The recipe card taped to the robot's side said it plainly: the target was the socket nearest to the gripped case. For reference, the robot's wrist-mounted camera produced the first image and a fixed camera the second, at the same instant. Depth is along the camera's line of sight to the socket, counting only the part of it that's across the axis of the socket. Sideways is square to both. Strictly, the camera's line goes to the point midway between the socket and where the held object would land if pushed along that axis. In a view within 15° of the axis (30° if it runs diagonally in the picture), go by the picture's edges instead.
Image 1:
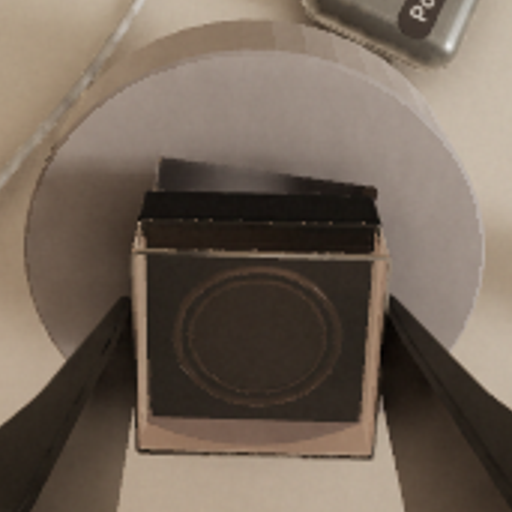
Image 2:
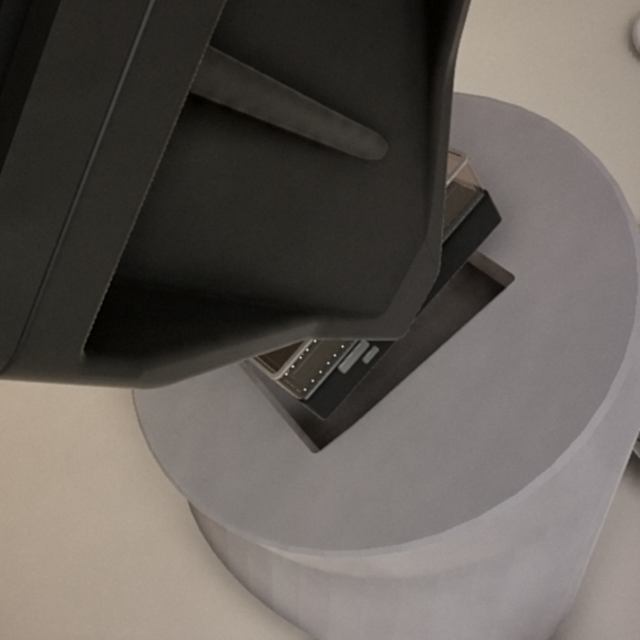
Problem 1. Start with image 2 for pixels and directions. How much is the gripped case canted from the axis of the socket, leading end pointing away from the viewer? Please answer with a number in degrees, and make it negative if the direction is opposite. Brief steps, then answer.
If it were straight, the gripped case would be seen about 38° from end-on
It's seen about 38° from end-on
Its back end leans 38 - 38 = 0°
So: 0

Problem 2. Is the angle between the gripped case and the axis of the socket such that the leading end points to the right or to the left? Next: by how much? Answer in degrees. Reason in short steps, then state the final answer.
Leading end at (321, 265)
10 mm back along its center line: (296, 237)
If it were straight, that would be at (296, 237)
The difference has a component of 0.3 px to the left
At about 6.16 px/mm, that's 0.3 / 6.16 = 0.0 mm
Its back end leans asin(0.0 / 10) = 0° that way
So: 0°

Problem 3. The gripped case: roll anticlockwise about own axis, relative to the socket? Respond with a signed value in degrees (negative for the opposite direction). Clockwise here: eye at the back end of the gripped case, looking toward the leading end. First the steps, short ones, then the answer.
Across its leading end, its midline runs from (244, 354) to (399, 173)
Matched to the socket, that would run from (235, 346) to (411, 180)
So it's rolled about 8° anticlockwise
So: 8
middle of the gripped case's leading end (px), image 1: (256, 287)
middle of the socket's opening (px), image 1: (252, 265)
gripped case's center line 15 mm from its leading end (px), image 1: (257, 347)
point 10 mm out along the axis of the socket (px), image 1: (253, 300)
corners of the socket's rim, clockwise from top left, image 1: (158, 156), (380, 187), (339, 366), (133, 338)
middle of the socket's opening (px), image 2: (332, 296)
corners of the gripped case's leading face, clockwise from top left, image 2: (316, 138), (506, 219), (326, 423), (180, 300)
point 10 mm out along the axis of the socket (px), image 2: (308, 271)
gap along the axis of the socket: 9.0 mm
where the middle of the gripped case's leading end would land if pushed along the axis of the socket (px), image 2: (341, 288)
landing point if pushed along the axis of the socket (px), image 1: (255, 256)
